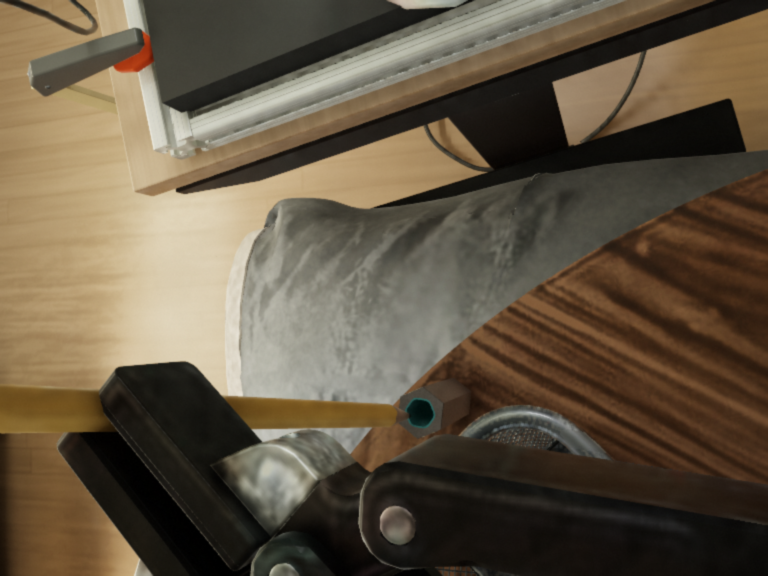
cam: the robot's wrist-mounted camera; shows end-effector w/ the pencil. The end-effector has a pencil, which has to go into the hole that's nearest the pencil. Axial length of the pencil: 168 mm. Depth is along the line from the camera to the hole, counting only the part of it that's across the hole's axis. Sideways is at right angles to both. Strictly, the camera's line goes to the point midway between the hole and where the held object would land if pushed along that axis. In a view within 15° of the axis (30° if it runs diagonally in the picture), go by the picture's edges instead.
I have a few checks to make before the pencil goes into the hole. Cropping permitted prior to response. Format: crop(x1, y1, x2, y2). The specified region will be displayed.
crop(360, 370, 460, 470)
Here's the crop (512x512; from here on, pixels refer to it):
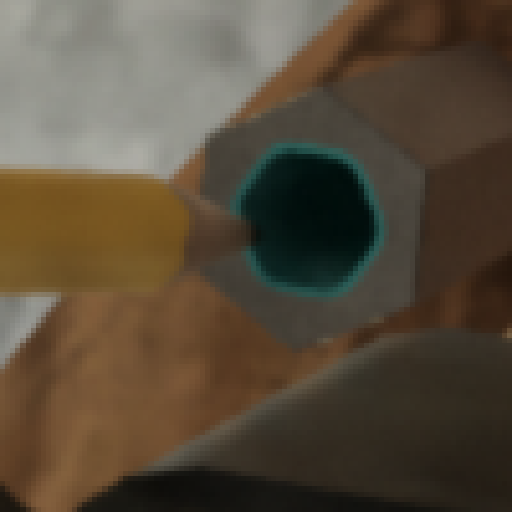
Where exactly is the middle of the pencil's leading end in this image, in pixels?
[256, 235]
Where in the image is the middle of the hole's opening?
[307, 220]
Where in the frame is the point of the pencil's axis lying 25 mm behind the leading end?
[80, 231]
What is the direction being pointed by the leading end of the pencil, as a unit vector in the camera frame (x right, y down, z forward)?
[0.45, 0.17, 0.88]
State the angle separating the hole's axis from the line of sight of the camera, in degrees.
17.6°
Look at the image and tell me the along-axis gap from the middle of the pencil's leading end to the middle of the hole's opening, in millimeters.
3.4 mm
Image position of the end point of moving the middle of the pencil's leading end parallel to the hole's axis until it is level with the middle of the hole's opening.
[271, 228]
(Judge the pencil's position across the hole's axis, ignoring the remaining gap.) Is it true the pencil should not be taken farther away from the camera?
Yes
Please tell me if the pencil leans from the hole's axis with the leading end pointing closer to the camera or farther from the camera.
Closer
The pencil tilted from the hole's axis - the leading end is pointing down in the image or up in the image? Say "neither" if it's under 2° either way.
Down
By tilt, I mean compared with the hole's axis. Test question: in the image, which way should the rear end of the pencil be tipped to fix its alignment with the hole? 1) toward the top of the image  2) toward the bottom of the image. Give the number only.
2
